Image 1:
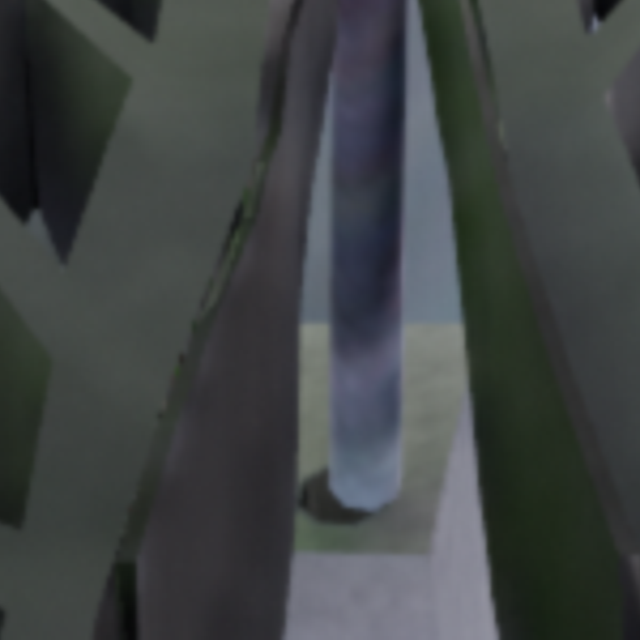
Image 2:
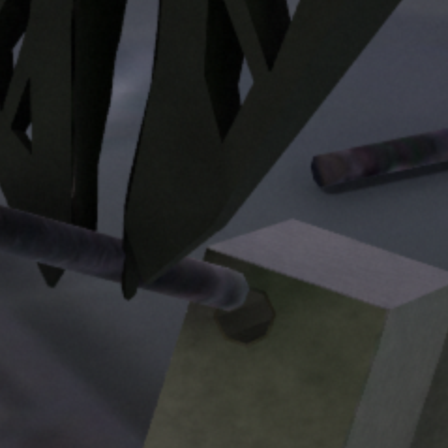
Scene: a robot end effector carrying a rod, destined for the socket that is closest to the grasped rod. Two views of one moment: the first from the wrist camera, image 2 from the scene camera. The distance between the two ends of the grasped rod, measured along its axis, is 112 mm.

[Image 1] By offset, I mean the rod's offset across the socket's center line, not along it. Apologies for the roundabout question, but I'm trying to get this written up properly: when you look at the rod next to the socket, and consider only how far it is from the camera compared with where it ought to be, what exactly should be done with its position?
Move it farther from the camera
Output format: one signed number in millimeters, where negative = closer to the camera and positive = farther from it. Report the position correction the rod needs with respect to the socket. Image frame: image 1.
3.0
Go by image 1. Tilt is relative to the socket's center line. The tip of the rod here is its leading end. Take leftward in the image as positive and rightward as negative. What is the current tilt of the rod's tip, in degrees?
6°
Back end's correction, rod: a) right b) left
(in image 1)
b
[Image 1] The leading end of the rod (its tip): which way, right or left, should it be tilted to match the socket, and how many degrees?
Right, 6°
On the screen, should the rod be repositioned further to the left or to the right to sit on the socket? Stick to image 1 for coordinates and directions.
It should be repositioned further to the left.
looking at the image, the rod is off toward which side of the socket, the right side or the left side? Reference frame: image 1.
the right side
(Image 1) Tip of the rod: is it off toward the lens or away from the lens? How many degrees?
Away from the lens, 9°
